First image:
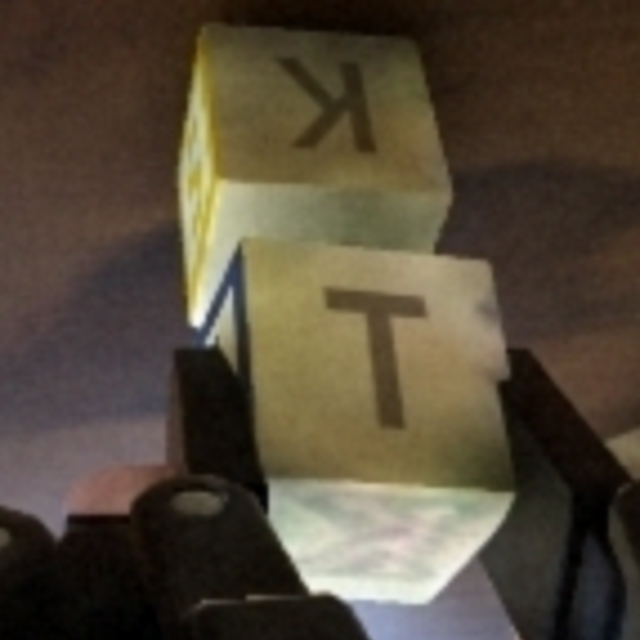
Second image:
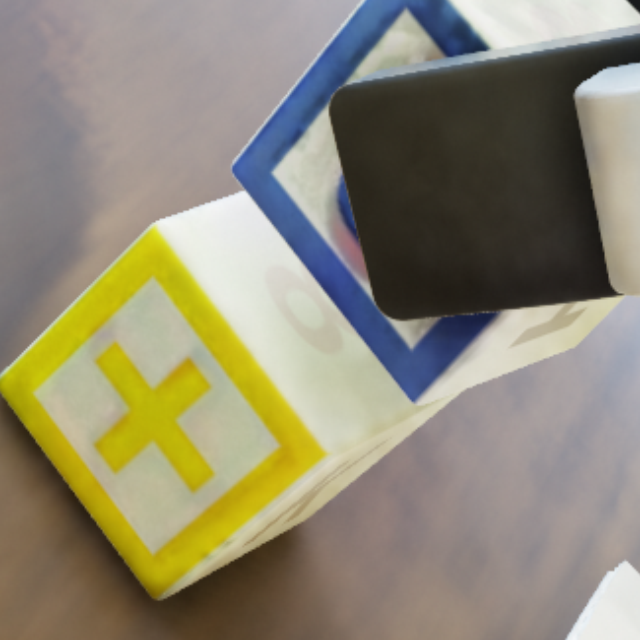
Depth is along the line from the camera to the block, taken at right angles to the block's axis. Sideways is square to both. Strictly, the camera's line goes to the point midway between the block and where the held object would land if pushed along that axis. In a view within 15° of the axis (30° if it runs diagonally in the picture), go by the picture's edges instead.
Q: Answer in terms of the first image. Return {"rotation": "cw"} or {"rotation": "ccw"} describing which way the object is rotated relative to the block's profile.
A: {"rotation": "cw"}
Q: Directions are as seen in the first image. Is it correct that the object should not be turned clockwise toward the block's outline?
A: Yes
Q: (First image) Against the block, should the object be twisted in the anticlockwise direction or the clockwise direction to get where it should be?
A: anticlockwise
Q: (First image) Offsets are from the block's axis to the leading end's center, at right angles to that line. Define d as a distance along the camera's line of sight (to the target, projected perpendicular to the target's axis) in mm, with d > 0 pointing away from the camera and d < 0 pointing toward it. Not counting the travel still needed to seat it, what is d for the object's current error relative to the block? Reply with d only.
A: -2
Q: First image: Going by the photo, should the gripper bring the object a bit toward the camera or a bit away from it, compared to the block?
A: A bit away from the camera, 2 mm.
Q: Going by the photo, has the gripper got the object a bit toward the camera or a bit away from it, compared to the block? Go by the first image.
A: A bit toward the camera, 2 mm.
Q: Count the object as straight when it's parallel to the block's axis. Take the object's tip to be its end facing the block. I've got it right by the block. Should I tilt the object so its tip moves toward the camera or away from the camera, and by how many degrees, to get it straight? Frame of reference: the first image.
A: Tip away from the camera, 5.4°
